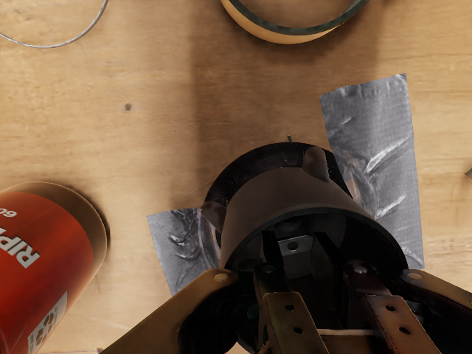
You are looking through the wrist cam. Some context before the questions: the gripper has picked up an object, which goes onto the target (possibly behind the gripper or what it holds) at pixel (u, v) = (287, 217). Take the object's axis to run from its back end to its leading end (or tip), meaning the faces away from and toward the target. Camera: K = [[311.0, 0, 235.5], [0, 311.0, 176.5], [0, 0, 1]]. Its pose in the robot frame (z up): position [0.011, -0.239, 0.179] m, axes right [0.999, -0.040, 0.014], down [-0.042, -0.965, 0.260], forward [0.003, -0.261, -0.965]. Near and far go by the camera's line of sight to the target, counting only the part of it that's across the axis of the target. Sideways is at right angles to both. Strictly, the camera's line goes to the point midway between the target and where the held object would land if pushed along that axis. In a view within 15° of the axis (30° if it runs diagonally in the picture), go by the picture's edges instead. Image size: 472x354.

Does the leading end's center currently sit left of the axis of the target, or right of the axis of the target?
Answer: left

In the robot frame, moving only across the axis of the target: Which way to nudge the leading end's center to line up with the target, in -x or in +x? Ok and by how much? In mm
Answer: 1.5 mm +x

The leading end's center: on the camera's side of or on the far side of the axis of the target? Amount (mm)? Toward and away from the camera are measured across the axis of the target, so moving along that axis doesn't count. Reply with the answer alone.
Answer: 5.2 mm to the far side

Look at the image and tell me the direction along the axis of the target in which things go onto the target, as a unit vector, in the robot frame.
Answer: [0.00, 0.00, -1.00]

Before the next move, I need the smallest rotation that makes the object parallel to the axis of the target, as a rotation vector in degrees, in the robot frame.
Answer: [-6, 1, 0]

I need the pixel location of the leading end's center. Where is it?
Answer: [291, 243]

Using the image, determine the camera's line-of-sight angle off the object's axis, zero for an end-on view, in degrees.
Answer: 34.6

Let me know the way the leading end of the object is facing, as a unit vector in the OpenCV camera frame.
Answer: [0.00, -0.36, 0.93]

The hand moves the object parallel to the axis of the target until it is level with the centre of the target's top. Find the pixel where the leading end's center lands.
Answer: [285, 226]

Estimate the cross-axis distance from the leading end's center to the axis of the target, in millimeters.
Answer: 6.4
